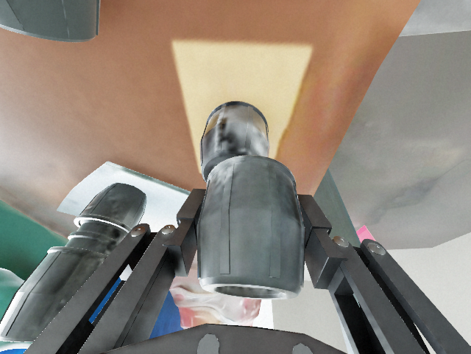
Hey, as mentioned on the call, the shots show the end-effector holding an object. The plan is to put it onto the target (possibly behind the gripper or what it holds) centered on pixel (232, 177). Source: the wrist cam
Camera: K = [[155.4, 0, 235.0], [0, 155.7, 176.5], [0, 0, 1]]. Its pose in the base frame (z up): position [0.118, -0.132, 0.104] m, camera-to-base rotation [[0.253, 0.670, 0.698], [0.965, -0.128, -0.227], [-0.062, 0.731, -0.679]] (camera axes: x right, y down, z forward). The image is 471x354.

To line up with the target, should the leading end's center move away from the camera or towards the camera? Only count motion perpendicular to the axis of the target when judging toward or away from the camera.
towards

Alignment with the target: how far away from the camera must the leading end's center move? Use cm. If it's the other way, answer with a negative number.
-0.27

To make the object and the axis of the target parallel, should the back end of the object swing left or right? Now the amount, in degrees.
1 deg right

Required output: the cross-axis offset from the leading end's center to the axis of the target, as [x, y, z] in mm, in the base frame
[-5.3, -9.1, 0.0]

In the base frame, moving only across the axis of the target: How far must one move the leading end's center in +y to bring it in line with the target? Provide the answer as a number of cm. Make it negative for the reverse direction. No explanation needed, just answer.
-0.91

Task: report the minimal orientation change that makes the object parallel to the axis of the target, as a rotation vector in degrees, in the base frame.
[-1, 0, 0]

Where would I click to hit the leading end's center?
[250, 188]

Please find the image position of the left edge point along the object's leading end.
[207, 185]

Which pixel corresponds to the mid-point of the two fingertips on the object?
[249, 210]

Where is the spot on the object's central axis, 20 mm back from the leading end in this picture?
[249, 222]

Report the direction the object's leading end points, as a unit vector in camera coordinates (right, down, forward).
[0.07, -0.73, 0.68]

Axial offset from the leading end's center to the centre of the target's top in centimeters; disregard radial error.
0.47 cm

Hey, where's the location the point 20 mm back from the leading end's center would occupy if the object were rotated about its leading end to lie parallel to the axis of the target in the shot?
[250, 222]

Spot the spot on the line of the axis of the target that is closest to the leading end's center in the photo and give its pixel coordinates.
[231, 184]

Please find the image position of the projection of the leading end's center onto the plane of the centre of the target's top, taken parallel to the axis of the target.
[250, 181]
